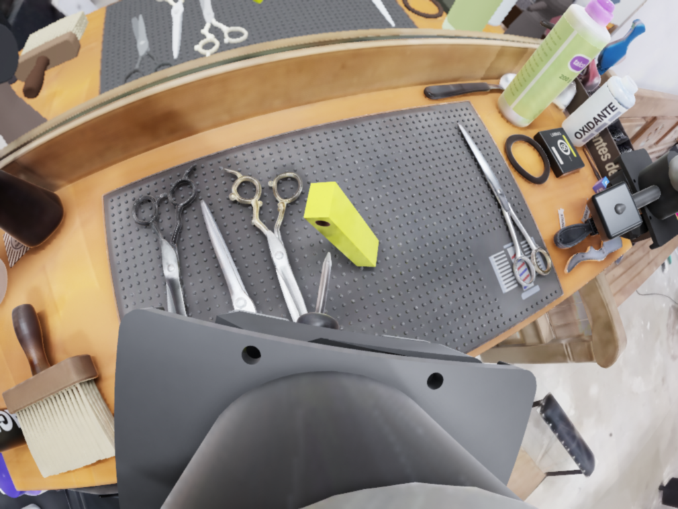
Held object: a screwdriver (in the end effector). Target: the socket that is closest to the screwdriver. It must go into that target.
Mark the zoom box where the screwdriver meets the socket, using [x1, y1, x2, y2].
[280, 210, 390, 320]
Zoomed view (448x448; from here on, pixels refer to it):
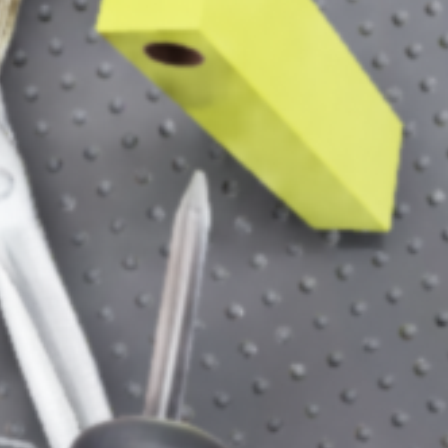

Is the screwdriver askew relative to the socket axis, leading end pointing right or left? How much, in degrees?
0°

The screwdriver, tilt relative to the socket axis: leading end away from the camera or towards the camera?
Away

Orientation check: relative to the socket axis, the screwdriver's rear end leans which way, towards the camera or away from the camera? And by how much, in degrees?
Towards, 8°
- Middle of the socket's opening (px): [173, 54]
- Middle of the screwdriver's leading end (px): [199, 172]
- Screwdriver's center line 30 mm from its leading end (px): [168, 375]
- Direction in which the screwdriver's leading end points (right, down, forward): [0.13, -0.90, 0.42]
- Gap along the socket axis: 16.8 mm
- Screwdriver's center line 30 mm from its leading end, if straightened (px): [164, 381]
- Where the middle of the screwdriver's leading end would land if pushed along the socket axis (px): [218, 63]
